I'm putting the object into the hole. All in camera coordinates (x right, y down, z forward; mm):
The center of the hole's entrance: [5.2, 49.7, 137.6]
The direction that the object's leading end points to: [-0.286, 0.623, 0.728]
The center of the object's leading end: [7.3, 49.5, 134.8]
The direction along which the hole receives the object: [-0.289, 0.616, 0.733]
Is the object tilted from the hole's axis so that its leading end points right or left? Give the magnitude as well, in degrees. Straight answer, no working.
0°

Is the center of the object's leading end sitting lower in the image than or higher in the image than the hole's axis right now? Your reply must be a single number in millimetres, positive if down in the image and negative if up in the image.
1.6

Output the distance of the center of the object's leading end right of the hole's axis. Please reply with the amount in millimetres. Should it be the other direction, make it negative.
1.4
